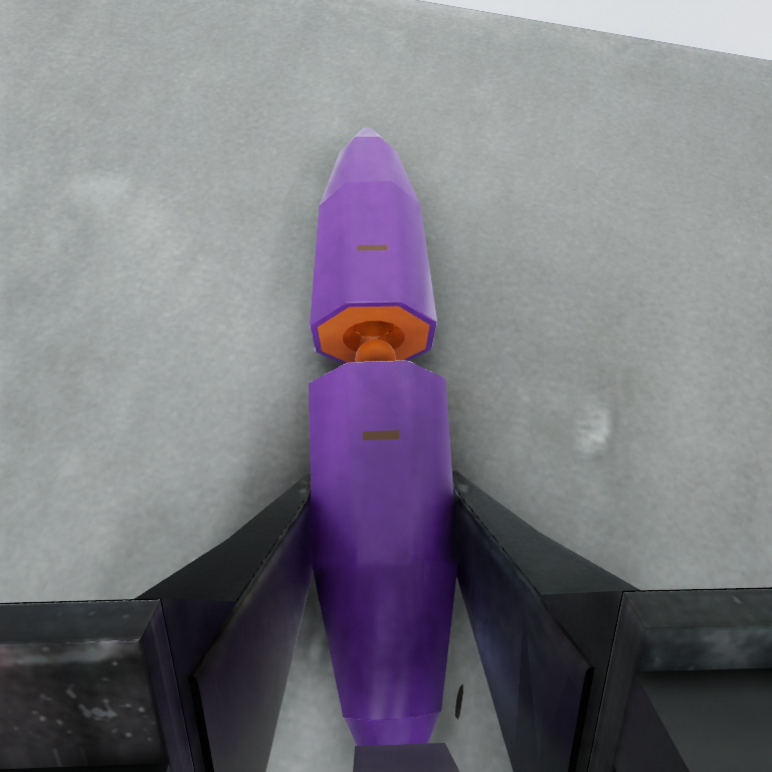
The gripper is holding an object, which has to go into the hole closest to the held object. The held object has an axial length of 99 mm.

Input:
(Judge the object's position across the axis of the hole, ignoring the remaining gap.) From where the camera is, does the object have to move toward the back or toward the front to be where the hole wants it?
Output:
back
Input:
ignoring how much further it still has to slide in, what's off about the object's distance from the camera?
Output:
it's too close
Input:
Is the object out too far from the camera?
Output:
No
